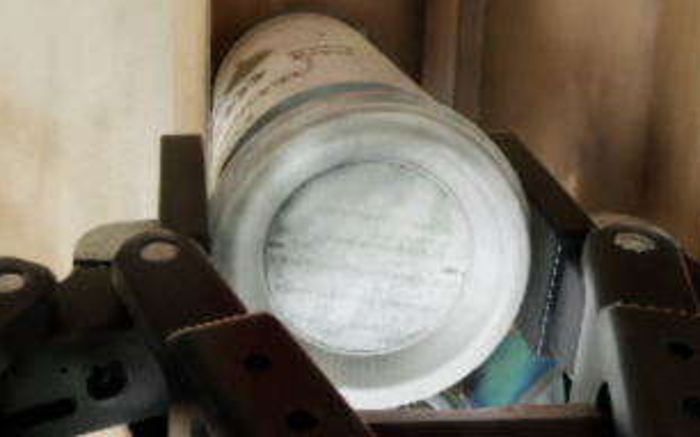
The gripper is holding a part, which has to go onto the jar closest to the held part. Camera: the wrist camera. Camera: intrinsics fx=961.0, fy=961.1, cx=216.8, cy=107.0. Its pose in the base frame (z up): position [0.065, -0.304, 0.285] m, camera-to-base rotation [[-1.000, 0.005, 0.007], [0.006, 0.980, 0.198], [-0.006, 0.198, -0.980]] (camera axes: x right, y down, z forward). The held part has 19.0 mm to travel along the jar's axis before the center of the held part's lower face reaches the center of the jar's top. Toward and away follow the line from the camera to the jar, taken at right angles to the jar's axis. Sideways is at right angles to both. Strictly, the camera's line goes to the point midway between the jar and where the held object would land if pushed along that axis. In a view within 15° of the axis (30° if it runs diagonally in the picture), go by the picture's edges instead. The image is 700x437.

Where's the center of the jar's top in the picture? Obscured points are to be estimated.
(353, 223)
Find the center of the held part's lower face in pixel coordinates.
(364, 251)
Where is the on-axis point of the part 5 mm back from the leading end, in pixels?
(370, 265)
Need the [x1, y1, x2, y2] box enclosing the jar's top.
[209, 81, 497, 356]
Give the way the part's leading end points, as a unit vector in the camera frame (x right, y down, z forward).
[-0.03, -0.26, 0.96]
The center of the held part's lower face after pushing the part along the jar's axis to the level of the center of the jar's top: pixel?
(348, 212)
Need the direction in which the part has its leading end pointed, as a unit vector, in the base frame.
[0.04, -0.07, -1.00]
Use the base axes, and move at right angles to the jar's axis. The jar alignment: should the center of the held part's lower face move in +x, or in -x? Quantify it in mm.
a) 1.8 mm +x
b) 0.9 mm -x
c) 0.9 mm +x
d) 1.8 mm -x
b
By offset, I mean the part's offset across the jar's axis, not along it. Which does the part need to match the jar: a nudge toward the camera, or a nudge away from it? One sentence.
It needs a nudge away from the camera.
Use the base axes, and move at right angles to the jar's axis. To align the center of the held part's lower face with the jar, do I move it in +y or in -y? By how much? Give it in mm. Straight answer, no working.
+y, 1.9 mm
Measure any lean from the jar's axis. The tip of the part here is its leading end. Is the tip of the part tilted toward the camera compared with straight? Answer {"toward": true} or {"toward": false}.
{"toward": true}
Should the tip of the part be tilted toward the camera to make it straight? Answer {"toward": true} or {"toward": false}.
{"toward": false}
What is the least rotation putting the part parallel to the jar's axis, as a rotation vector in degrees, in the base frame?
[4, 2, 0]
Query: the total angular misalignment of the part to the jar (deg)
4 deg
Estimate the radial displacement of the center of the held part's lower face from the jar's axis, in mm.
2.1 mm
